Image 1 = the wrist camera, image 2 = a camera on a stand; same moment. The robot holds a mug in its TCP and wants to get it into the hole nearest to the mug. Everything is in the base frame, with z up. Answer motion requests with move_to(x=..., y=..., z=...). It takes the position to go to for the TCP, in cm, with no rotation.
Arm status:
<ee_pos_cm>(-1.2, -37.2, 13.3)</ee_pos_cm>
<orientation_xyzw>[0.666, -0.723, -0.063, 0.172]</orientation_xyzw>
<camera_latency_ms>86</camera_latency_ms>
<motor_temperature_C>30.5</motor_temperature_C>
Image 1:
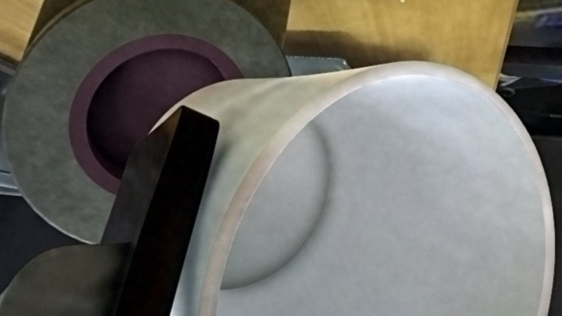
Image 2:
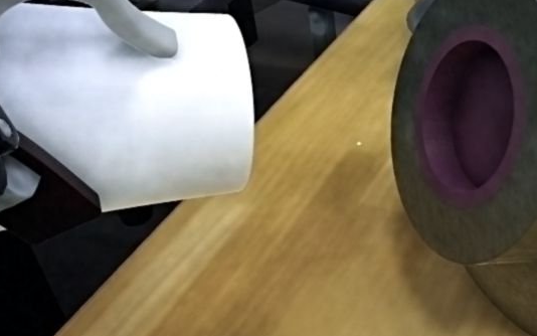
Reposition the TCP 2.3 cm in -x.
move_to(x=-3.5, y=-37.2, z=13.3)
